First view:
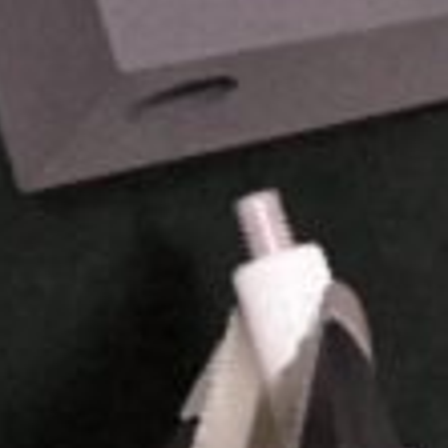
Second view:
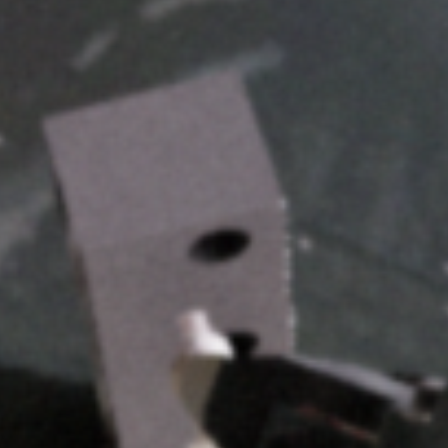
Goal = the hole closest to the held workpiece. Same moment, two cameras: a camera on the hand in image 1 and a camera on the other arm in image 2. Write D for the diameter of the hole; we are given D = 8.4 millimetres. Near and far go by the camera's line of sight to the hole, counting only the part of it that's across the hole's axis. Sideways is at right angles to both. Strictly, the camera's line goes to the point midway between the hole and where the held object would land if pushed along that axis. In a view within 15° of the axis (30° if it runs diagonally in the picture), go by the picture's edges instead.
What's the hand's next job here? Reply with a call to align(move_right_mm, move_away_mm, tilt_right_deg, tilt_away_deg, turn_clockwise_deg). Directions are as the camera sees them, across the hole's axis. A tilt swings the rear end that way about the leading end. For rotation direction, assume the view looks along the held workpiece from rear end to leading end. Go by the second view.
align(6.3, -5.6, 1, 0, 0)
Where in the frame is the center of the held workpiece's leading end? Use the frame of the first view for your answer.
[253, 194]
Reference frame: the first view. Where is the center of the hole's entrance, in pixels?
[181, 100]
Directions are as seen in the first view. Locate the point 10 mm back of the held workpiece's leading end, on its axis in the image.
[295, 319]
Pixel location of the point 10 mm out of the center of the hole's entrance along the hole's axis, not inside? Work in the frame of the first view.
[224, 233]
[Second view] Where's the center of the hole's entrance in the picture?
[219, 246]
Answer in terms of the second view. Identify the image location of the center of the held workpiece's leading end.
[191, 316]
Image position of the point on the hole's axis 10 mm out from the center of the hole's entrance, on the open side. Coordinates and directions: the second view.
[237, 302]
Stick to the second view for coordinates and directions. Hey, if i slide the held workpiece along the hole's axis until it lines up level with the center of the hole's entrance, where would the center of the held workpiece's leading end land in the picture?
[179, 278]
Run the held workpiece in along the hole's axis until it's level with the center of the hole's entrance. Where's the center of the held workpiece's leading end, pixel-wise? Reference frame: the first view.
[226, 112]
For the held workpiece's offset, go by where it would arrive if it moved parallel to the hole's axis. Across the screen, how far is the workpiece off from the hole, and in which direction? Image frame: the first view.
2.9 mm to the right
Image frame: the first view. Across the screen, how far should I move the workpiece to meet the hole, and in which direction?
2.9 mm to the left
